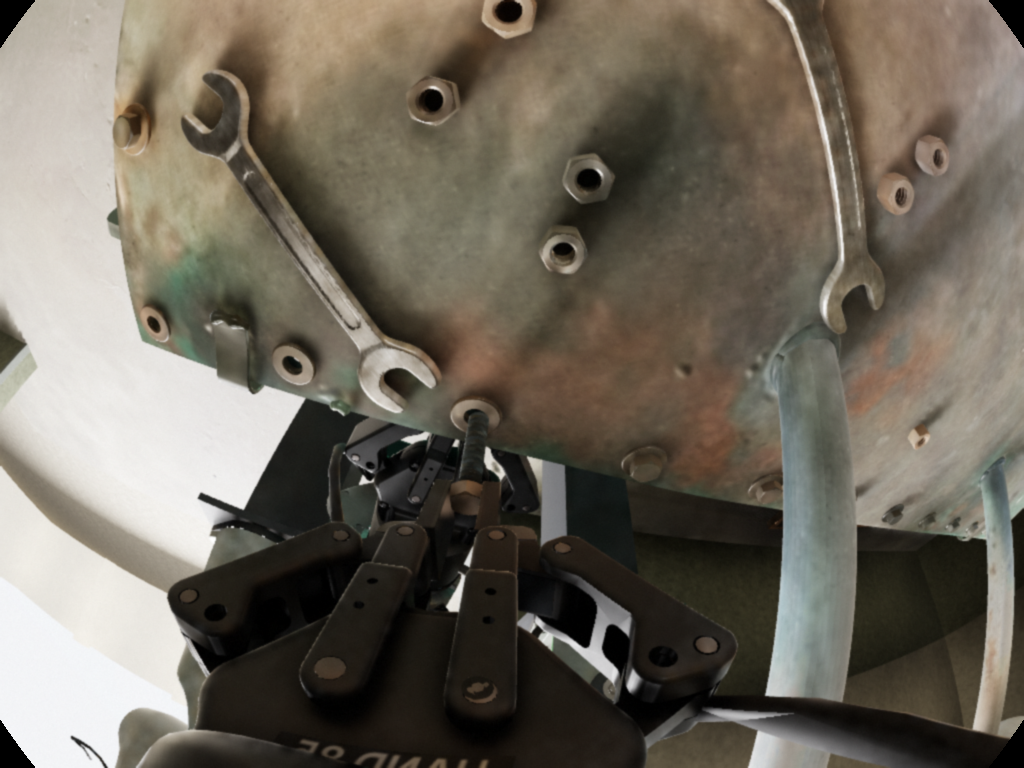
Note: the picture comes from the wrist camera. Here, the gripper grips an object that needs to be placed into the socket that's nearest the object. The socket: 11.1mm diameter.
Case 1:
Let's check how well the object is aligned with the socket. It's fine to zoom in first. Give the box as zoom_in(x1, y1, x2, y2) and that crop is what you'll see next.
zoom_in(410, 380, 530, 500)
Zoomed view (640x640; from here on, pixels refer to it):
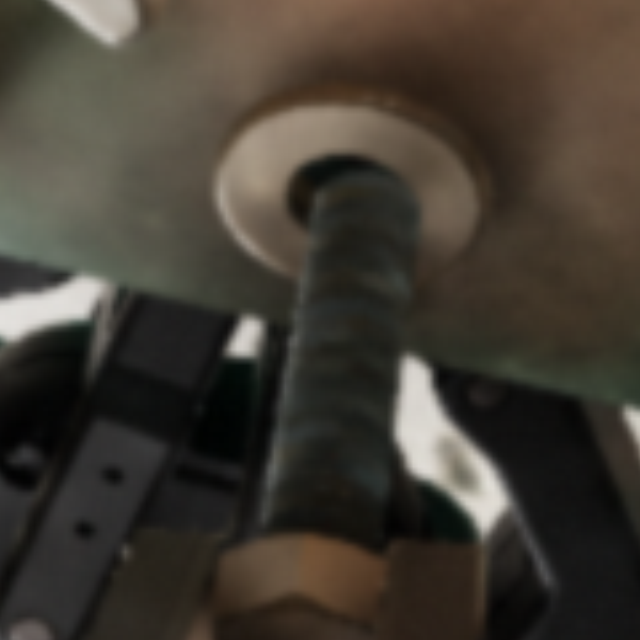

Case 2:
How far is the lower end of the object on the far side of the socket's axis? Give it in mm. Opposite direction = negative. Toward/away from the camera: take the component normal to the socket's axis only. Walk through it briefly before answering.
Leading end at (369, 203), socket at (350, 200)
Gap along the axis ≈ 2.8 mm
Pushed straight in, it lands at (373, 180)
Its miss has a component of 23.5 px closer to the camera
Scale that way ≈ 8.47 px/mm
Offset = 23.5 / 8.47 = 2.8 mm
So: -2.8

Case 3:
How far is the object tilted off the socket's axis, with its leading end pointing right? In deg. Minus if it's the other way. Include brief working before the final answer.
Leading end at (369, 203)
30 mm back along its center line: (328, 485)
If it were straight, that would be at (321, 480)
The difference has a component of 7.5 px right
At about 13.46 px/mm, that's 7.5 / 13.46 = 0.6 mm
Its tail end leans asin(0.6 / 30) = 1° that way, so its leading end points left
So: -1

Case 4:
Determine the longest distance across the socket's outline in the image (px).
131

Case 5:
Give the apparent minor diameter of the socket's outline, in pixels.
93

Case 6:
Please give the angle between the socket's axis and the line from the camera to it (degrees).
44

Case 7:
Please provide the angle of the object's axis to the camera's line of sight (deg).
45

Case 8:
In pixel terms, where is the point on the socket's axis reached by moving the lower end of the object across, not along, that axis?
(345, 223)
